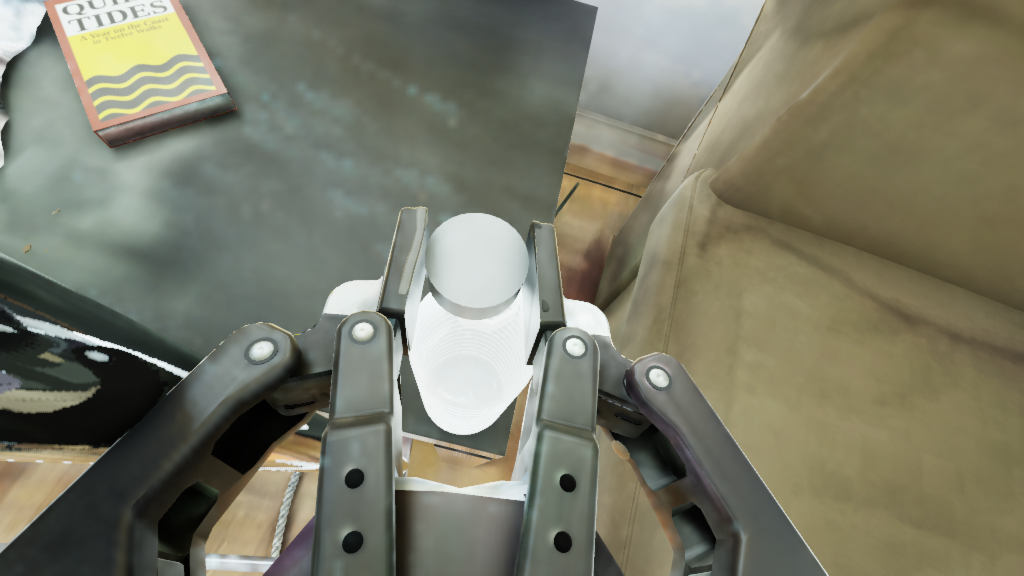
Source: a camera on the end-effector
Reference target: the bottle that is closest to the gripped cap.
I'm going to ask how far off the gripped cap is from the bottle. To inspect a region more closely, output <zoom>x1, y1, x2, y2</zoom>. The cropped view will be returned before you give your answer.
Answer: <zoom>360, 230, 540, 410</zoom>
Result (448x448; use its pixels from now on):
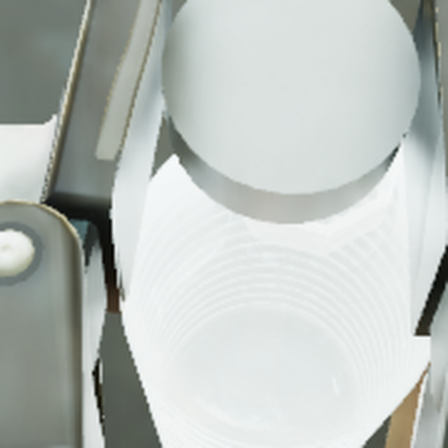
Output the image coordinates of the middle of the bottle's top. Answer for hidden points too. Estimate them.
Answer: (315, 147)
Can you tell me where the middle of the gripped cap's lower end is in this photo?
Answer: (286, 110)
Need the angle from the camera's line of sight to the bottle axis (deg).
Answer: 24°
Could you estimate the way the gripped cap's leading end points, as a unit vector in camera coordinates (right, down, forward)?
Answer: [-0.14, 0.35, 0.93]
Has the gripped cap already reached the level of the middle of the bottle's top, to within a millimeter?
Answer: no
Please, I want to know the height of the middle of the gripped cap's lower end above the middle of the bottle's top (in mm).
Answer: 9.4 mm
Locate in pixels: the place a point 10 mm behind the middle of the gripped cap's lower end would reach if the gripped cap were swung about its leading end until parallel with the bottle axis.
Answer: (292, 72)
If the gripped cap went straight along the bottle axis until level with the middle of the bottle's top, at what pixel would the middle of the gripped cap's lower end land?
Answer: (282, 141)
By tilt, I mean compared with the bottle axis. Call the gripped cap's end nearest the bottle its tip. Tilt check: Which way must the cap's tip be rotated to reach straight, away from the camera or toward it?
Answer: The tip must be rotated 3° toward the camera.
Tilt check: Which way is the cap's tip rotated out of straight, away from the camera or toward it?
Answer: The tip is rotated 3° away from the camera.
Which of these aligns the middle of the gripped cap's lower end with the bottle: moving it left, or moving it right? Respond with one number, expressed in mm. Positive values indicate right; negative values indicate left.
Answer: +4.4
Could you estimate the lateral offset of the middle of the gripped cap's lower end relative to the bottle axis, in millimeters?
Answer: 4.4 mm
